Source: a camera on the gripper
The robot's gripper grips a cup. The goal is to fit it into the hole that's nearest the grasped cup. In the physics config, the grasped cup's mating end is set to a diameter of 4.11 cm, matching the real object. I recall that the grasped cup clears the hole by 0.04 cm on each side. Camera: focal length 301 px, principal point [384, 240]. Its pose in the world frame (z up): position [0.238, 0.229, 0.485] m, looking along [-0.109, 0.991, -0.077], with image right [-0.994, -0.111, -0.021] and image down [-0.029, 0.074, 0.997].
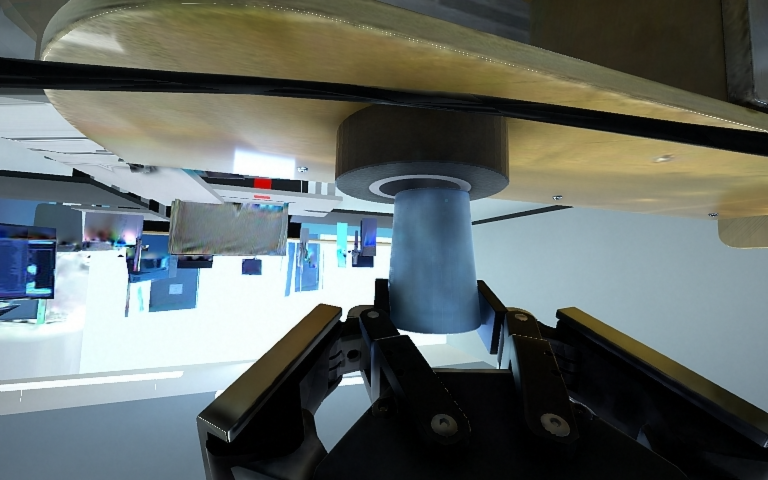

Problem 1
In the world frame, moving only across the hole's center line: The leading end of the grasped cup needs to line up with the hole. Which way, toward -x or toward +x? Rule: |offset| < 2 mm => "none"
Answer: +x
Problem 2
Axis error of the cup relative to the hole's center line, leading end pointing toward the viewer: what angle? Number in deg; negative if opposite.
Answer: 3.8
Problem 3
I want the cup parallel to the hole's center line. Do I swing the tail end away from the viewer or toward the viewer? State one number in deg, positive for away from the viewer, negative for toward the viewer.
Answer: -3.8
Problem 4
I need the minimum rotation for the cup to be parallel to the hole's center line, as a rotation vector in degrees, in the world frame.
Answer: [4, 2, 0]
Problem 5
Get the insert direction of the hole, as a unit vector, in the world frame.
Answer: [0.00, 0.00, -1.00]
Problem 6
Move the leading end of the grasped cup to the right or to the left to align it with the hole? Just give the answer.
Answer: left
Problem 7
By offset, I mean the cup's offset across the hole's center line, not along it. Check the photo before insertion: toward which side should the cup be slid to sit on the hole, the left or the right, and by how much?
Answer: The left, 6 mm
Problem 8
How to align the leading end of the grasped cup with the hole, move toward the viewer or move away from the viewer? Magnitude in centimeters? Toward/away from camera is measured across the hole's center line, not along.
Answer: toward, 0.2 cm
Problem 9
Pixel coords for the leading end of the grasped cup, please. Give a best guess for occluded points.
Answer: [431, 193]
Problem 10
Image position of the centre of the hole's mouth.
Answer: [419, 189]
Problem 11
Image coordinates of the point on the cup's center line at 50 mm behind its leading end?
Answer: [431, 290]
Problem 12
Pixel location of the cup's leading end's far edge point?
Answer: [430, 199]
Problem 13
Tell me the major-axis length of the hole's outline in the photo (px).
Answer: 81 px
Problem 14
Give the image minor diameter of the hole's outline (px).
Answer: 20 px
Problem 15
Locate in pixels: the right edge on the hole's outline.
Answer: [460, 189]
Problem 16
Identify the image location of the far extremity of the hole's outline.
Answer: [419, 198]
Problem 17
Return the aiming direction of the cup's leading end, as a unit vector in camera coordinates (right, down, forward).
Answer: [0.00, -1.00, 0.01]
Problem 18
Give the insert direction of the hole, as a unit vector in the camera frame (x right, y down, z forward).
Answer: [0.02, -1.00, 0.08]
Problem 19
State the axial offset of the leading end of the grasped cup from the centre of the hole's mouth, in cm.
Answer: 0.2 cm
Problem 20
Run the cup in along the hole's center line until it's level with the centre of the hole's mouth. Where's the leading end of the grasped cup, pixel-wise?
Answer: [431, 190]
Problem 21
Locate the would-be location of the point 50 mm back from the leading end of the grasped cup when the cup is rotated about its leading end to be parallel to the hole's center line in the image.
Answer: [430, 290]
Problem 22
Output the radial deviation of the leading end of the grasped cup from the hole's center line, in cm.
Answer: 0.7 cm
